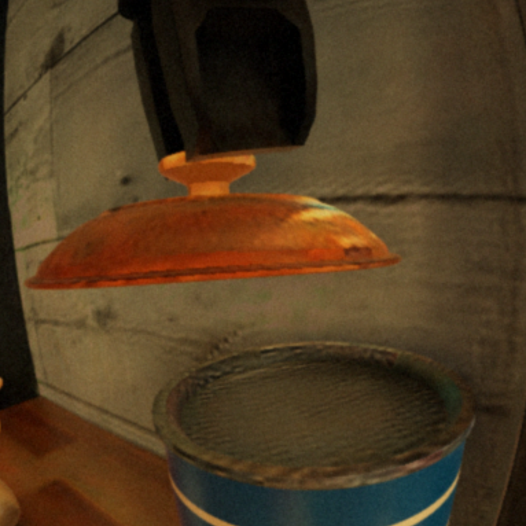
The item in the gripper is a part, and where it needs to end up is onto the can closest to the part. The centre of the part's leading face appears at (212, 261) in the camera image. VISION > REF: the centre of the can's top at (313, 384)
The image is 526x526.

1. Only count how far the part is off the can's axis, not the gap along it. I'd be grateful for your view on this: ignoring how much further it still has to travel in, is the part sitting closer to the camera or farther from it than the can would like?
farther

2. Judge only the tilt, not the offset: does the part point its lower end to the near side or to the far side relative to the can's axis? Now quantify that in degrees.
near side, 1°

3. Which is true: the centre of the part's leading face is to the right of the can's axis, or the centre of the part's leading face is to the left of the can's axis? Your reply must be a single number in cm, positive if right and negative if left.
-2.0

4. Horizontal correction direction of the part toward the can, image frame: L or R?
R

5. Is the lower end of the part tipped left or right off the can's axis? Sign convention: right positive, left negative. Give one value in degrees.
-1

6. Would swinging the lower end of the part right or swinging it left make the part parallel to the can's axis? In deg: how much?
right, 1°
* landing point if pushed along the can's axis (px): (221, 366)
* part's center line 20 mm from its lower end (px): (207, 175)
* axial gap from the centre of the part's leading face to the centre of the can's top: 2.6 cm
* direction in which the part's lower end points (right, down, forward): [0.04, 0.95, 0.32]
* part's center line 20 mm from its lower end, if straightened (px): (205, 175)
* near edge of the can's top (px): (345, 476)
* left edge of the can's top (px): (153, 394)
